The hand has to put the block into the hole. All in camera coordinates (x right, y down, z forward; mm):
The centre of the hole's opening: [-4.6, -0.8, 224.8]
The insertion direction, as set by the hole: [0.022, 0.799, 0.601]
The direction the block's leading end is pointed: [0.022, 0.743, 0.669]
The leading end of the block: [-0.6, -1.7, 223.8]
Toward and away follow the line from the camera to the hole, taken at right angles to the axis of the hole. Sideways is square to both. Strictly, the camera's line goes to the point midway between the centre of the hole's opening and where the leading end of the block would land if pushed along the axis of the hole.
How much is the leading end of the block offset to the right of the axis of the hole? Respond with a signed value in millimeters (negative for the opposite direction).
+4.0

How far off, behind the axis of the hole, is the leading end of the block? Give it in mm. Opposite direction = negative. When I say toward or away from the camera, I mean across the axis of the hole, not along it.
-0.4

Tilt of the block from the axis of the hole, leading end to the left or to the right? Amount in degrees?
0°

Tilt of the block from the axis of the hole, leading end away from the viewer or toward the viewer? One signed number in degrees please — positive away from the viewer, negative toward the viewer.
+5
